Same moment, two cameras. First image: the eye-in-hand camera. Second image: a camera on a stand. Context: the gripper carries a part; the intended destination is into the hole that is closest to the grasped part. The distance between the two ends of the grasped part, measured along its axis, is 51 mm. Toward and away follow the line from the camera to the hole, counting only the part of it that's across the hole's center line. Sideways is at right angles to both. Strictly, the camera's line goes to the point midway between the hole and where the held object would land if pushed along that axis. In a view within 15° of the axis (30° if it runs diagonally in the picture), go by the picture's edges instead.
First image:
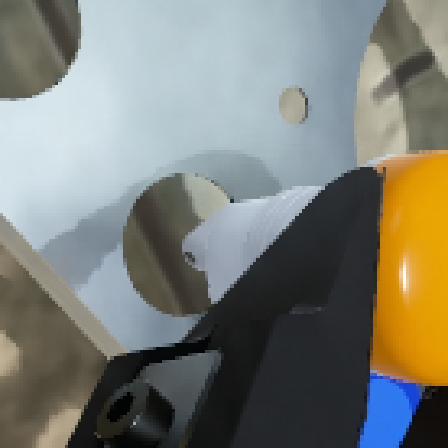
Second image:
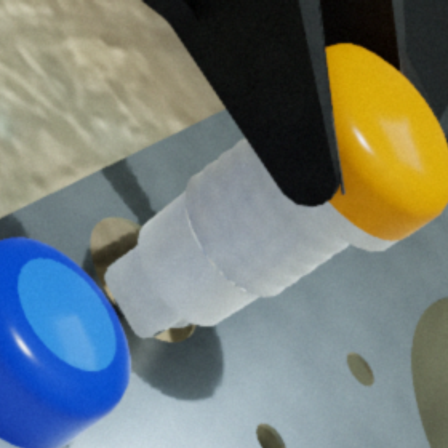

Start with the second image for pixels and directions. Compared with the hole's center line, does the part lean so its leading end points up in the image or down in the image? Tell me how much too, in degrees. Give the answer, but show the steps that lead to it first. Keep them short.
Leading end at [140, 302]
50 mm back along its center line: [401, 116]
If it were straight, that would be at [398, 110]
The difference has a component of 6.9 px down in the image
At about 7.57 px/mm, that's 6.9 / 7.57 = 0.9 mm
Its rear end leans asin(0.9 / 50) = 1° that way, so its leading end points up in the image
Final answer: 1° up

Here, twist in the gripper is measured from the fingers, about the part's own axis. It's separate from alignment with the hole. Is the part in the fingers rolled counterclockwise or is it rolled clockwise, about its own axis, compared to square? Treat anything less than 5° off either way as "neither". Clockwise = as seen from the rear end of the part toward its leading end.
Clockwise

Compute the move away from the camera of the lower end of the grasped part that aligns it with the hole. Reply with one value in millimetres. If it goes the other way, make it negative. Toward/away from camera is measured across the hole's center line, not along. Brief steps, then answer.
The second image: leading end at [140, 302], hole at [144, 278]
The first image: leading end at [220, 258], hole at [187, 245]
Let g be the gap along the axis, d the offset away from the second image's camera, and s the offset downward in the second image
s ≈ 2.4 mm
In the second image it looks -2.6 mm out along the axis: 0.86 g + 0.52 d = -2.6
In the first image it looks 5.2 mm out along the axis: 0.53 g - 0.63 d + 0.57 s = 5.2
Solving: g = 0.4 mm, d = -5.7 mm
Final answer: 5.7

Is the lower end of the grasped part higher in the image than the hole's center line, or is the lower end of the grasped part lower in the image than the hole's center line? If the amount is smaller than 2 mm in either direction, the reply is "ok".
Lower

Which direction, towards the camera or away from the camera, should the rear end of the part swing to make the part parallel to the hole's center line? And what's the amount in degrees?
1° away
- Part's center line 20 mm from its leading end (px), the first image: [303, 262]
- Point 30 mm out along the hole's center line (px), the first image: [314, 249]
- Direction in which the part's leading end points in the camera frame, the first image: [-0.66, -0.01, 0.75]
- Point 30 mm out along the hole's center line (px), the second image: [291, 168]
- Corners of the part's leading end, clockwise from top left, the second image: [95, 276], [146, 262], [184, 328], [134, 344]
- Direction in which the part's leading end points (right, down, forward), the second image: [-0.66, 0.49, 0.57]
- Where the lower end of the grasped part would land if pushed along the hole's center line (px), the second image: [138, 304]
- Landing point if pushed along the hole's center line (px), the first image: [218, 258]

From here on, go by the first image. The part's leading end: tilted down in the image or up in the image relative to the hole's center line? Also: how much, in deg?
0°

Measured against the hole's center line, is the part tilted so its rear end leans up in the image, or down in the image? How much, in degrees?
0°
